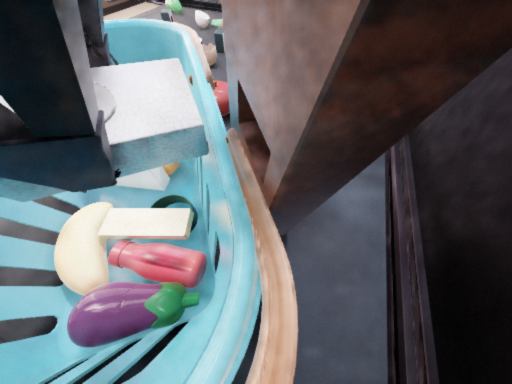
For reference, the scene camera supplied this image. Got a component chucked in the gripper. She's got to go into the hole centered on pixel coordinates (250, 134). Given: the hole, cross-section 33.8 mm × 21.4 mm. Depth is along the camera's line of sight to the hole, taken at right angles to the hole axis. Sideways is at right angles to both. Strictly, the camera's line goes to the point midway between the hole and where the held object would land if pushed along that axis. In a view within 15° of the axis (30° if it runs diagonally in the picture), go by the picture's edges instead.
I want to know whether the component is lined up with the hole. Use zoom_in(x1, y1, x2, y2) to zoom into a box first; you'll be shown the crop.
zoom_in(50, 0, 320, 270)
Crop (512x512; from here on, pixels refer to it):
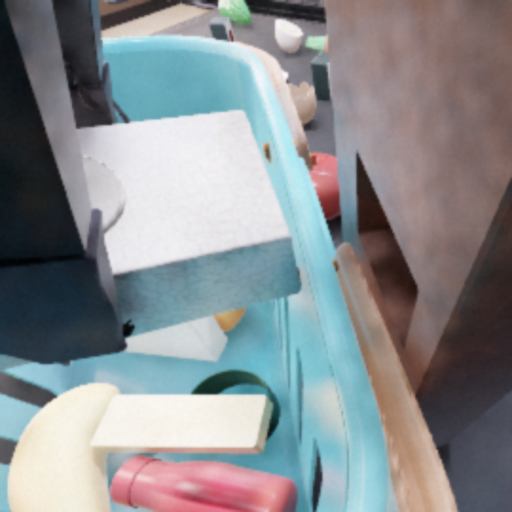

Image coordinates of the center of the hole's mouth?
(381, 254)

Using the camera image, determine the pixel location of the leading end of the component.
(275, 207)

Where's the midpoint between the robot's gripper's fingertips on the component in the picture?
(115, 277)

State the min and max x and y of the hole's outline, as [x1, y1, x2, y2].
[355, 147, 419, 351]

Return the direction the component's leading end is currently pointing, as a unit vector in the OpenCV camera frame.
[0.92, -0.31, 0.25]

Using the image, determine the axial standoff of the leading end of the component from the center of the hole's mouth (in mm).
17 mm

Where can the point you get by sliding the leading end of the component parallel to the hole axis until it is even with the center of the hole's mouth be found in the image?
(350, 194)

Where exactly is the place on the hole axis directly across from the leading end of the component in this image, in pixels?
(293, 273)

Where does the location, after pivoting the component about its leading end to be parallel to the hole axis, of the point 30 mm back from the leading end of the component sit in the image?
(129, 233)

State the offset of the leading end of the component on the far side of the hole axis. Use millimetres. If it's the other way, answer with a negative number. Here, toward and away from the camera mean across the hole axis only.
19

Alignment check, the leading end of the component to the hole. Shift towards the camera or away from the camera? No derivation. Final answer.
Towards

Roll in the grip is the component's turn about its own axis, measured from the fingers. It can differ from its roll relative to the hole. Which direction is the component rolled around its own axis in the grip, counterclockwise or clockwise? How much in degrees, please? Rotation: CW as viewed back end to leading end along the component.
Clockwise, 17°

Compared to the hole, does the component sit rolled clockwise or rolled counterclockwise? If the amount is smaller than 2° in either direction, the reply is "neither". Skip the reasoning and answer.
Clockwise

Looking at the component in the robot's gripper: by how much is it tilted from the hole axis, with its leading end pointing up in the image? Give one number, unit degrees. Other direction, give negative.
1

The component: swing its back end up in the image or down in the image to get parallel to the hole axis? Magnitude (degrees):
Up, 1°

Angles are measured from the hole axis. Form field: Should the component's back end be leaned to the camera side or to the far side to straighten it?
The back end should be leaned 4° to the far side.

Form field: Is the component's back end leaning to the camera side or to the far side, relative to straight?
The back end leans 4° to the camera side.

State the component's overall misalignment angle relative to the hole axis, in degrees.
5°
